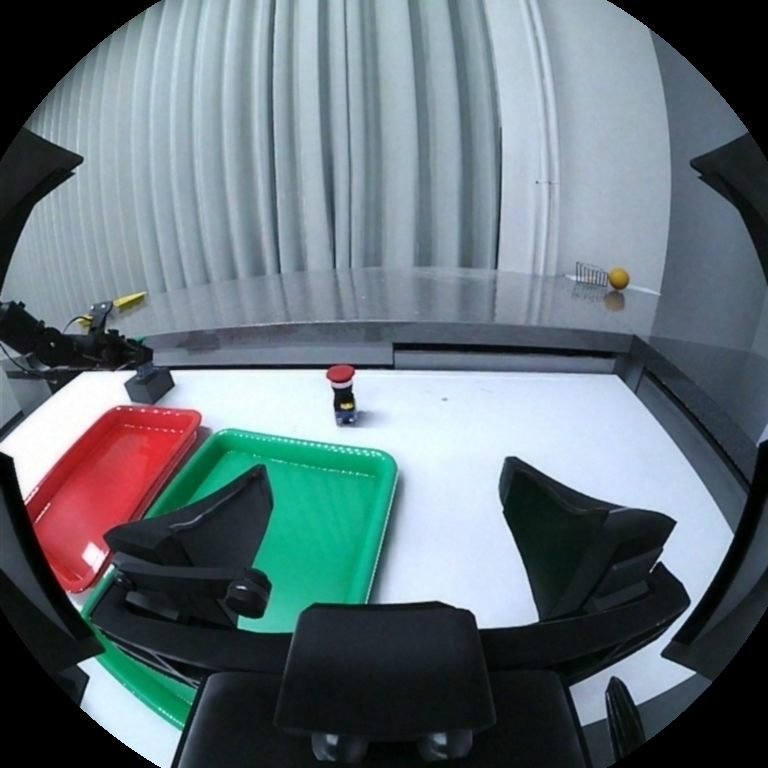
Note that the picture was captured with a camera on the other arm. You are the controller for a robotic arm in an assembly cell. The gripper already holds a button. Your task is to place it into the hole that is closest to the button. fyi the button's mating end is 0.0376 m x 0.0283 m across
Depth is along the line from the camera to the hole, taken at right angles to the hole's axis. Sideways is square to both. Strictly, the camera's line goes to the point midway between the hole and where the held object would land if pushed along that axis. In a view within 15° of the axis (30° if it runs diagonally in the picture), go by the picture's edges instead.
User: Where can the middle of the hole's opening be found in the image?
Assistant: [147, 373]
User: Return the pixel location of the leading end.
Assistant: [145, 373]
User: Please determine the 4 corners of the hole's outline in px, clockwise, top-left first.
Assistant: [137, 378], [150, 368], [158, 368], [145, 378]
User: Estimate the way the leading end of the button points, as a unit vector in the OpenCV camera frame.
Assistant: [-0.03, 0.89, 0.45]
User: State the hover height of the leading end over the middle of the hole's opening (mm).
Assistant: 3.9
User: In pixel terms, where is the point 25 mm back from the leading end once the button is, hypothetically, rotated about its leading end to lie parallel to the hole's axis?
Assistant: [141, 362]
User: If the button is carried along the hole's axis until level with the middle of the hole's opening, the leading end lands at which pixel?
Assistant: [146, 375]
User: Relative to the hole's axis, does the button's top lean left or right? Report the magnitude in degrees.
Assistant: 5.8 deg right
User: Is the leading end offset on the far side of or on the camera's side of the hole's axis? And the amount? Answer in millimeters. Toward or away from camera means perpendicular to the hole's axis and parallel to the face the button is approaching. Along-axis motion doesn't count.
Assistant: Can't tell exactly from this view: somewhere between 20.0 mm to the camera's side and 8.0 mm to the far side. A closer look or another angle would help.
